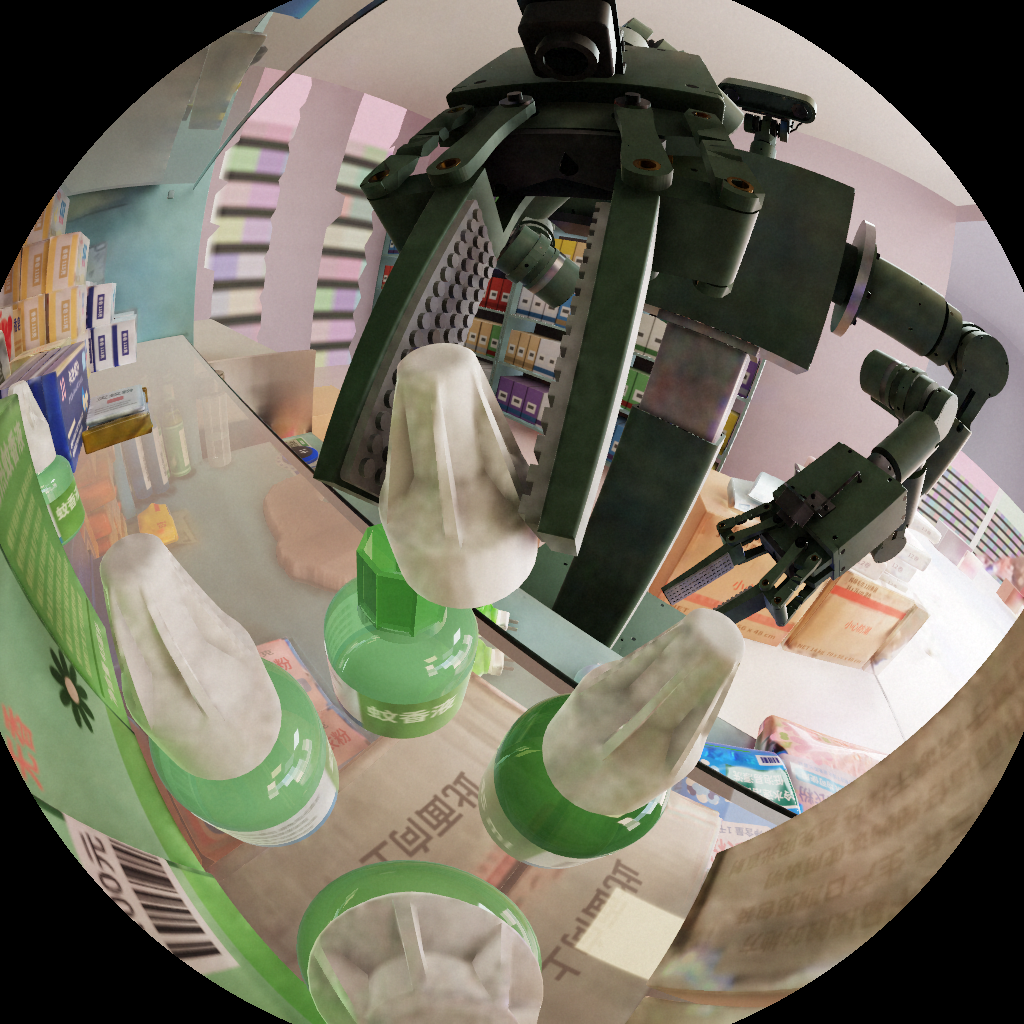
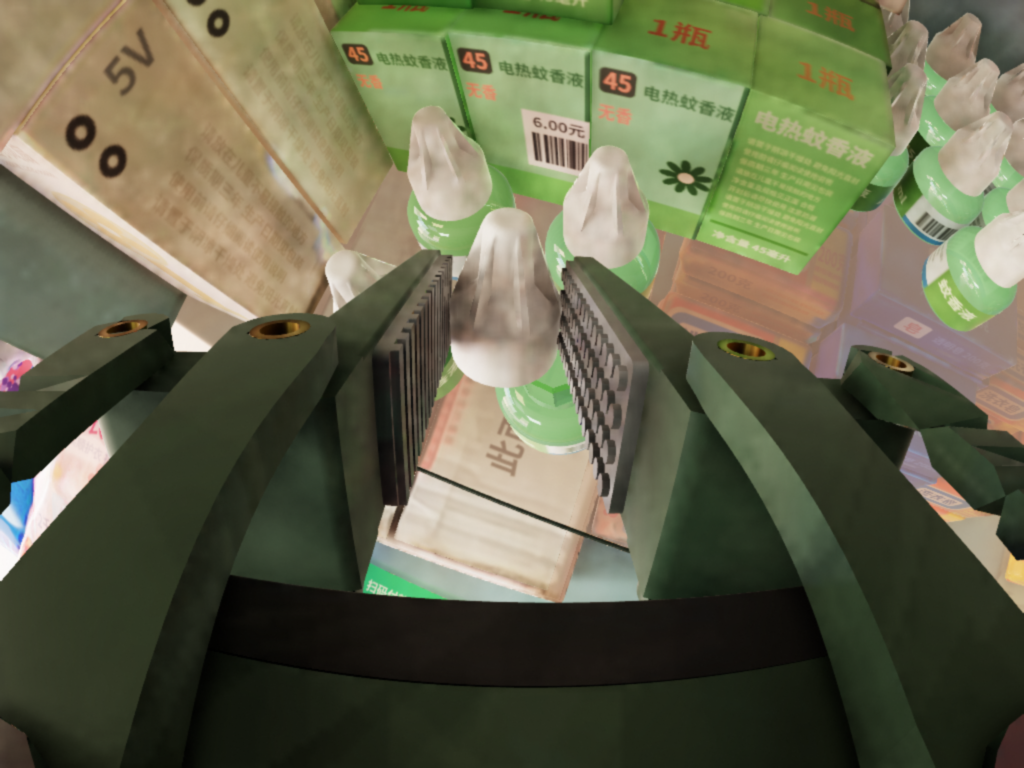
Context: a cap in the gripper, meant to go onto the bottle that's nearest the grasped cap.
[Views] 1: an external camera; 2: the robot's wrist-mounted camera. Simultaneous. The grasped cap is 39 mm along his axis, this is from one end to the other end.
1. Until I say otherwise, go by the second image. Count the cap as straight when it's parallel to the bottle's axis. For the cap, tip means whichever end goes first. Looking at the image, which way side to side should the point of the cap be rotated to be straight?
Right

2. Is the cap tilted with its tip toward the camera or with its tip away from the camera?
It's tilted 20° with its tip toward the camera.

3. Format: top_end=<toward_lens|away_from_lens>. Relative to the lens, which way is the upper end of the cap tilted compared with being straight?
top_end=away_from_lens

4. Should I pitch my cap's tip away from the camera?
Yes.

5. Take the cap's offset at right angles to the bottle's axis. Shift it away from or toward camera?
Toward

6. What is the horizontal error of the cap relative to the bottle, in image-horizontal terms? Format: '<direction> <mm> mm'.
left 12.4 mm

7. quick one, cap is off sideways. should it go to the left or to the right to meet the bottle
to the right

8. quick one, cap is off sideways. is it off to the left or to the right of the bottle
to the left
